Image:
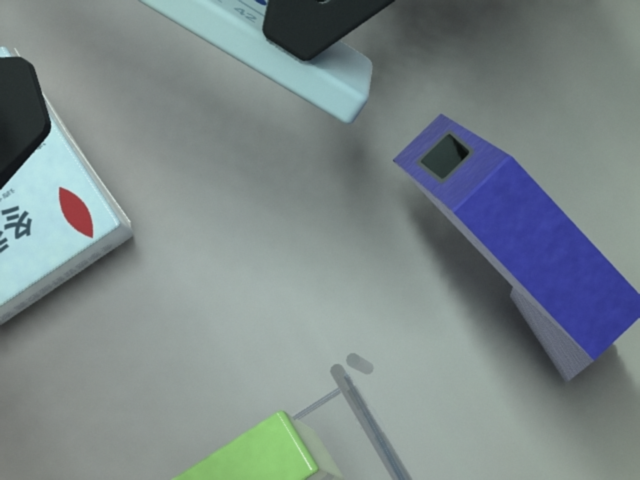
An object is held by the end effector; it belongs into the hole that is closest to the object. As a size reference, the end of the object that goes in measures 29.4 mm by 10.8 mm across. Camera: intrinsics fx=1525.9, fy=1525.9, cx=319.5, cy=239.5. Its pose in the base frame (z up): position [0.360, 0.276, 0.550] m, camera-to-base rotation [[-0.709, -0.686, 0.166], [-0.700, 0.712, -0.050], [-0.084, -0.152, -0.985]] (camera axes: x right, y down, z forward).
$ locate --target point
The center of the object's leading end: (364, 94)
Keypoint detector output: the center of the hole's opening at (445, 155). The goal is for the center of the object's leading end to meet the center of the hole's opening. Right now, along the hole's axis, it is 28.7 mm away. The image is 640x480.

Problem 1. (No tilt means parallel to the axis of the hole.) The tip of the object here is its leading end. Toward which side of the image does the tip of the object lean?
Right
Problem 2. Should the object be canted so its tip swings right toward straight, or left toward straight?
Left
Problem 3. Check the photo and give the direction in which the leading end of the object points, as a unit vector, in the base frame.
[-0.89, -0.25, -0.37]
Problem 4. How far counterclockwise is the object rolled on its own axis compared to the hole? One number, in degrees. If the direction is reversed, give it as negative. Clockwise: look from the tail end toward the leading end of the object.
-19
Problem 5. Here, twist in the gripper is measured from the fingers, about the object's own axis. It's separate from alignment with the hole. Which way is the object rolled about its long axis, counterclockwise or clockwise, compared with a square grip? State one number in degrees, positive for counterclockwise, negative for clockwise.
-19
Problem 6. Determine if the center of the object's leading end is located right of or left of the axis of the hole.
left
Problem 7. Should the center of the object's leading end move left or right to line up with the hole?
right
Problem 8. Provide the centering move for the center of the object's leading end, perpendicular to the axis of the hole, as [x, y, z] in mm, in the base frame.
[-0.3, -4.7, 0.6]
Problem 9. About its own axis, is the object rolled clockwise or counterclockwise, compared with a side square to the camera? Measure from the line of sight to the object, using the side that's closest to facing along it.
clockwise
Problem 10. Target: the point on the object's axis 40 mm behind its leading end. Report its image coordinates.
(241, 19)
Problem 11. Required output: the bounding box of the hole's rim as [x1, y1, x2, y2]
[421, 134, 469, 177]
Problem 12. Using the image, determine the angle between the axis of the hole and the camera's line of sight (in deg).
74°
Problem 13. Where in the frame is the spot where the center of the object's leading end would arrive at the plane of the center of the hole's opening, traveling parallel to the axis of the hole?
(433, 167)
